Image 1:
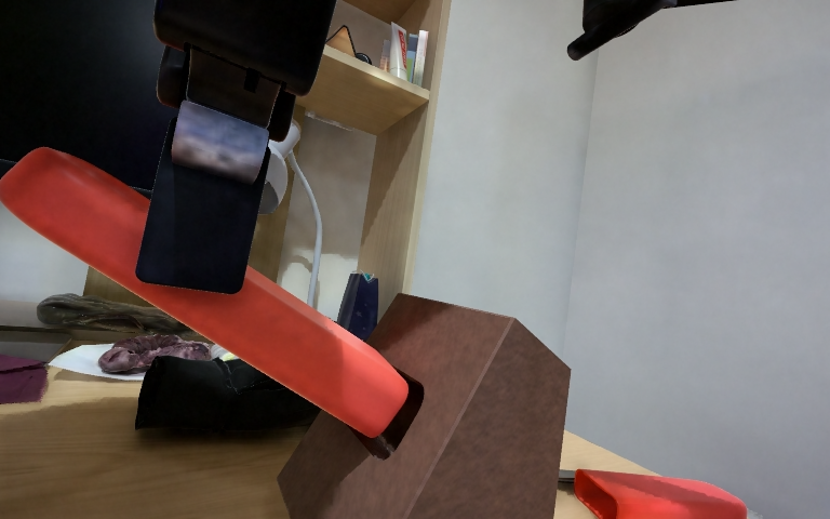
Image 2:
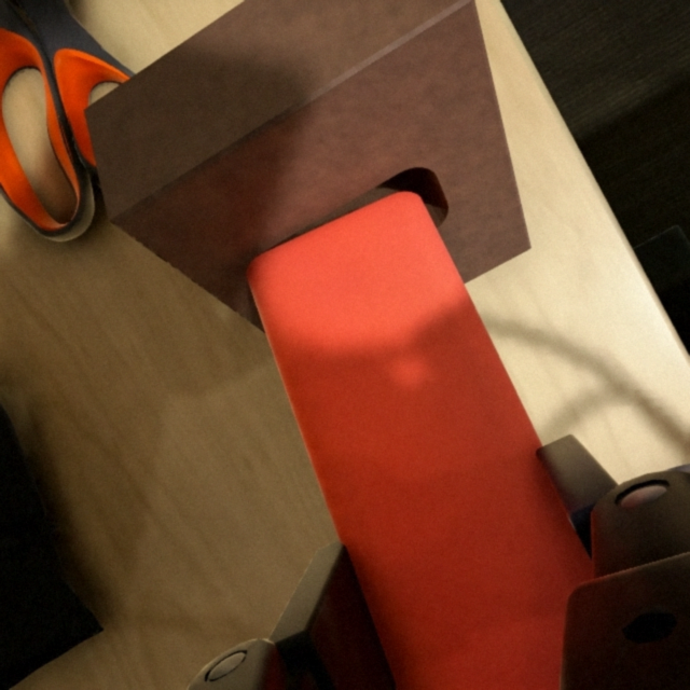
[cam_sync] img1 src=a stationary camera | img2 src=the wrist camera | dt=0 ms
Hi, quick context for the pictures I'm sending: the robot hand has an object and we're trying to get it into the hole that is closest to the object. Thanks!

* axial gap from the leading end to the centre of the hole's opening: 1.7 mm
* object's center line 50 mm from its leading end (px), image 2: (421, 446)
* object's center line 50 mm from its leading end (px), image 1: (253, 311)
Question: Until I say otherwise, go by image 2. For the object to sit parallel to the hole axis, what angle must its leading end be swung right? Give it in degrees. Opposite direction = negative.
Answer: -0.9
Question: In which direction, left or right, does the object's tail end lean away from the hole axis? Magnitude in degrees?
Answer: left, 0.9 degrees
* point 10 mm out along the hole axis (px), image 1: (354, 387)
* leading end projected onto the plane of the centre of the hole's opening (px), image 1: (377, 391)
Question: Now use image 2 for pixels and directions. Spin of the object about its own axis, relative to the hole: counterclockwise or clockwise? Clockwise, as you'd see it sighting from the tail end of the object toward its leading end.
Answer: clockwise
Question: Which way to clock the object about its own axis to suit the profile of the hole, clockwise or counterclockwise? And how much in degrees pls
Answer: counterclockwise, 7.5 degrees
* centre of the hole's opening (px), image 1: (376, 400)
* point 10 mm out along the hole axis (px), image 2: (365, 275)
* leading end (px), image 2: (338, 248)
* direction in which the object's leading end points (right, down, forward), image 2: [-0.32, -0.83, 0.46]
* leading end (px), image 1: (373, 388)
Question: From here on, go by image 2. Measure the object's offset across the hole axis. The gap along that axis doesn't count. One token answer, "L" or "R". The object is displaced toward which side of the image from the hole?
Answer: L
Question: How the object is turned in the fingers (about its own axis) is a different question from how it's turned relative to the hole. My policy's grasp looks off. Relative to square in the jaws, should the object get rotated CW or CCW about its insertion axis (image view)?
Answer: CCW
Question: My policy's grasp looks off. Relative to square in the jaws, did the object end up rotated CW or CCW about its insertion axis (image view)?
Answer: CW
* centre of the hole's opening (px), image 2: (350, 242)
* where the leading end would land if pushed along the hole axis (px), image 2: (335, 242)
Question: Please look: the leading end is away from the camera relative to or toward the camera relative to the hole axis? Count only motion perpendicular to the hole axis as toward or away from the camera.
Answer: toward
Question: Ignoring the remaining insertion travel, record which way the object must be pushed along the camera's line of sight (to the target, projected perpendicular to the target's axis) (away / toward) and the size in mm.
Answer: Away, 2.3 mm
